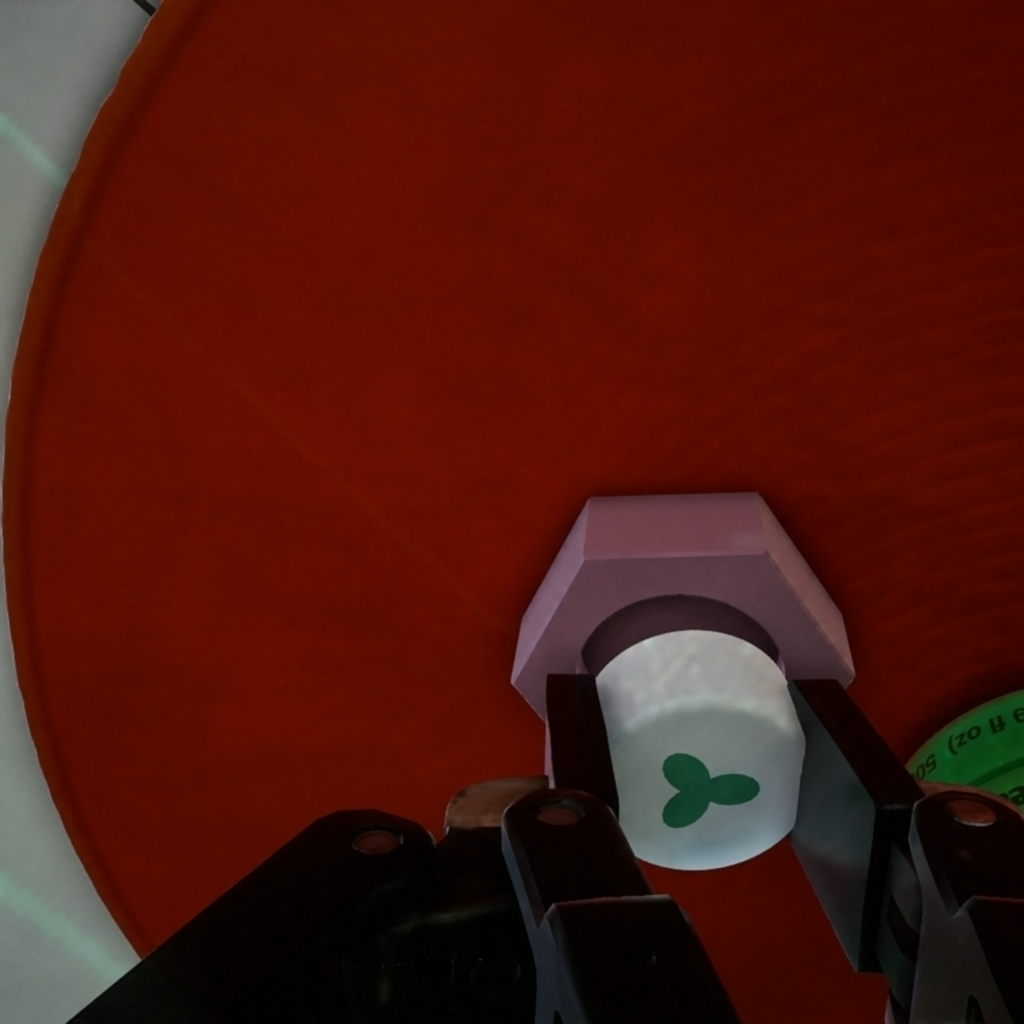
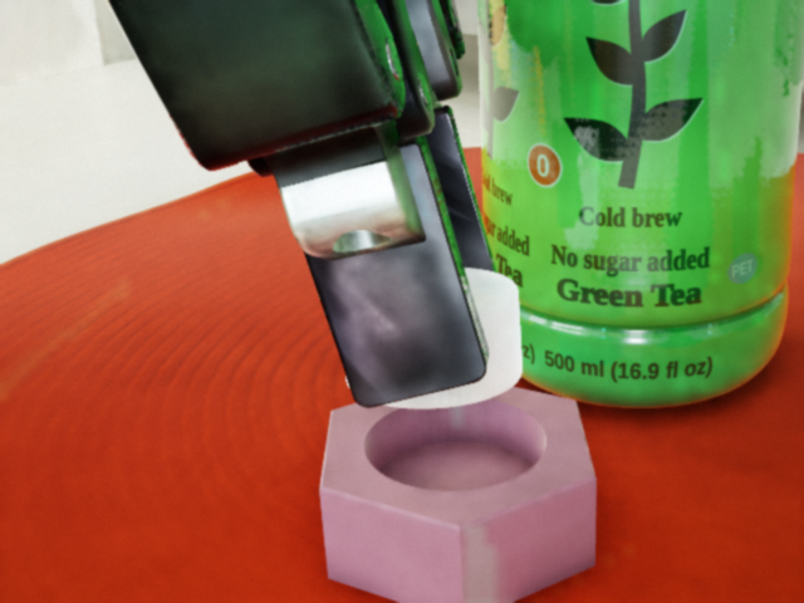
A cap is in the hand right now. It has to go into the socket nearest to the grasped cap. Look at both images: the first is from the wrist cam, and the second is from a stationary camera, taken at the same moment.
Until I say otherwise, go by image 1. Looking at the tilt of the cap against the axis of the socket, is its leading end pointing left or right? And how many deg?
7.3° left
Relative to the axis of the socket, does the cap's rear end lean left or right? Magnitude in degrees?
7.3° right
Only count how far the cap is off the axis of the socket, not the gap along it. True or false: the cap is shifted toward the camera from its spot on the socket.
True
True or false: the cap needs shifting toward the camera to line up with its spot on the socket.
False
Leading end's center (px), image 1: [685, 714]
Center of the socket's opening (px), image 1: [679, 681]
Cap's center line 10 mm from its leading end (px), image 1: [696, 759]
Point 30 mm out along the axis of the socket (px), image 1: [681, 818]
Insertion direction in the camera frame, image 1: [0.11, -0.49, 0.87]
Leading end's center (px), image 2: [434, 378]
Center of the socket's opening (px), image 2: [454, 440]
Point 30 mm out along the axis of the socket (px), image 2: [448, 283]
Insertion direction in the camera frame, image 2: [0.06, 0.92, 0.40]
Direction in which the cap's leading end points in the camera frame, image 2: [0.07, 0.96, 0.28]
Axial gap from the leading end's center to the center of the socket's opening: 12.0 mm
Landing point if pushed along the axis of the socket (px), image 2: [437, 438]
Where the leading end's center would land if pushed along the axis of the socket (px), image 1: [684, 665]
